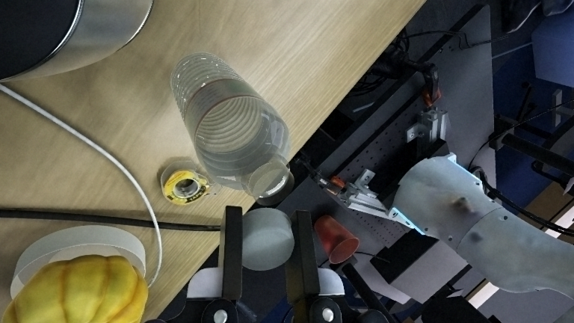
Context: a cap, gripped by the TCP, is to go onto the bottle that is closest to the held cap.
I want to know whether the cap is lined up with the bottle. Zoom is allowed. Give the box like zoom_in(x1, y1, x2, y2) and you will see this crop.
zoom_in(180, 130, 330, 280)
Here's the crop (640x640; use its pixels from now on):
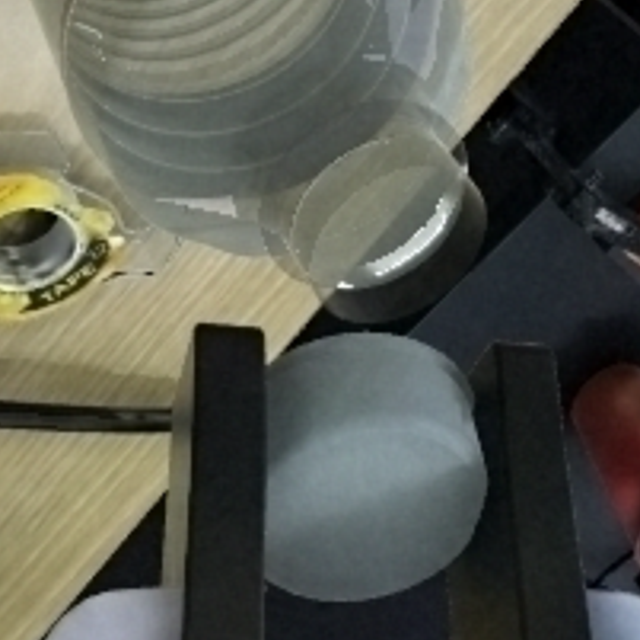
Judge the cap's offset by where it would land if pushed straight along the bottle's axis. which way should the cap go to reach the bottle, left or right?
right
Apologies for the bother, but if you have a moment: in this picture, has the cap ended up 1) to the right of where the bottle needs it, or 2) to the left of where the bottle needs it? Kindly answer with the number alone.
2
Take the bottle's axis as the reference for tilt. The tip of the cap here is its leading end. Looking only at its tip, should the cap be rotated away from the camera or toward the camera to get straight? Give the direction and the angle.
Toward the camera, 11°
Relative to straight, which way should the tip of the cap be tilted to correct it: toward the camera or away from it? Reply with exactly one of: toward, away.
toward
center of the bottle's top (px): (379, 215)
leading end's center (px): (351, 434)
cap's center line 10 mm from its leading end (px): (362, 500)
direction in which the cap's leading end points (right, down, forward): [-0.20, -0.48, 0.85]
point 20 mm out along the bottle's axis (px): (443, 309)
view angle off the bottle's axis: 44 deg
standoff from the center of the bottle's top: 0.0295 m
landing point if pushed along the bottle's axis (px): (267, 274)
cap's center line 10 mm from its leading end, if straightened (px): (386, 501)
